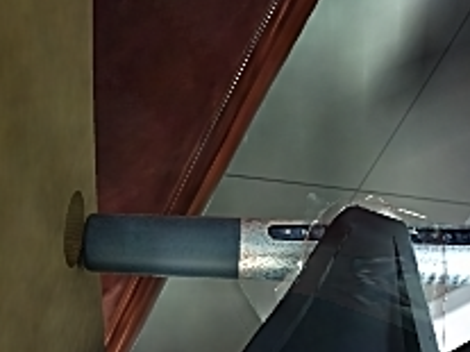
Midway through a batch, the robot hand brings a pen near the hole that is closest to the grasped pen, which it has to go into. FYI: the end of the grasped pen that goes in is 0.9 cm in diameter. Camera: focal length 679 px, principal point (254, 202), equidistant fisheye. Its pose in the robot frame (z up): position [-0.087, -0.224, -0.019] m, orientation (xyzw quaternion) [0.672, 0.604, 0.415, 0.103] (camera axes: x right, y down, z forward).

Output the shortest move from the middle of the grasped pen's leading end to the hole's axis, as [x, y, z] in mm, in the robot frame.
[-3.8, -0.6, 1.1]

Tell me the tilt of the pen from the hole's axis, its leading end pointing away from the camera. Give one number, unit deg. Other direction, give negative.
-2

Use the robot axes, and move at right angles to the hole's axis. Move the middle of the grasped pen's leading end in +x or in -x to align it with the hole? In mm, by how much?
3.8 mm -x

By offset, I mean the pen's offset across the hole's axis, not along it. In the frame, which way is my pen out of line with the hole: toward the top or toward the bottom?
bottom

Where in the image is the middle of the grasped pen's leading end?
(86, 242)

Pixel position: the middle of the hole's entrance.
(74, 229)

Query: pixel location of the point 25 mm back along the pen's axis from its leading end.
(257, 249)

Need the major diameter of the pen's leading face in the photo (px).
59

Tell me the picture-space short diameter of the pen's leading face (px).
12

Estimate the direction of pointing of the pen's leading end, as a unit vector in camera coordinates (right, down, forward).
[-1.00, -0.04, -0.04]

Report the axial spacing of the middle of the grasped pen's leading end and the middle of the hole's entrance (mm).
1.1

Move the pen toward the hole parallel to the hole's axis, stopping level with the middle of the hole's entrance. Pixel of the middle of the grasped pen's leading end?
(79, 241)
